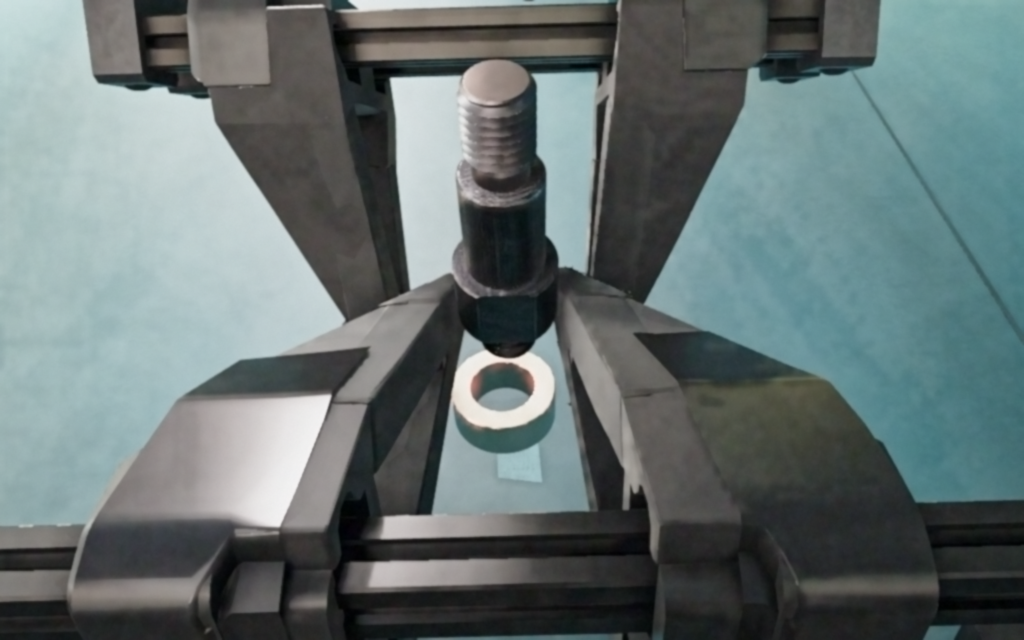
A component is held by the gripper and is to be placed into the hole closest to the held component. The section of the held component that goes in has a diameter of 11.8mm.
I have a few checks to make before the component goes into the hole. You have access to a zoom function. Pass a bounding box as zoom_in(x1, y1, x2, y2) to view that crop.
zoom_in(280, 150, 680, 550)
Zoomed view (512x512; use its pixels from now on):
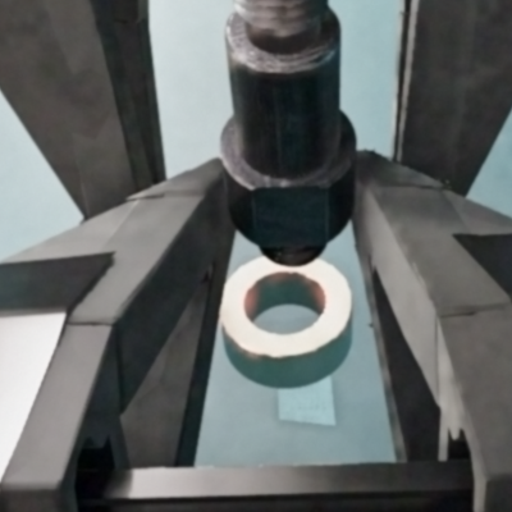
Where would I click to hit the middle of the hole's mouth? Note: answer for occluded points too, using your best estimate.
[285, 302]
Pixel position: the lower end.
[291, 242]
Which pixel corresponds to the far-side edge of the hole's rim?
[282, 271]
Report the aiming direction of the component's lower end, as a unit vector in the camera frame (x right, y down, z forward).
[0.02, 0.58, 0.81]
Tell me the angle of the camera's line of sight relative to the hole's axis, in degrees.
40.0 degrees
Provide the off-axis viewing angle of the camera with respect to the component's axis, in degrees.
34.3 degrees
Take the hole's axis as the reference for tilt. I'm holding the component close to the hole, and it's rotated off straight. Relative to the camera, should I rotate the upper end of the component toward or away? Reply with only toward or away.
away
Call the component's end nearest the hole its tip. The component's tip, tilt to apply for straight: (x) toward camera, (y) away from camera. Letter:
x
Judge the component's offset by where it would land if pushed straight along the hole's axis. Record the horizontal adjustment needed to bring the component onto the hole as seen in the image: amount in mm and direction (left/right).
2.0 mm left
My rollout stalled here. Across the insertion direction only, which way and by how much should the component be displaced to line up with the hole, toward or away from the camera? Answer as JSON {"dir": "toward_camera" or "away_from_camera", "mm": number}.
{"dir": "away_from_camera", "mm": 5.5}
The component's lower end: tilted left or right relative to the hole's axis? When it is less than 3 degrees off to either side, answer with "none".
none
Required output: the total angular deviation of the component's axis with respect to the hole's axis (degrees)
9.1 degrees
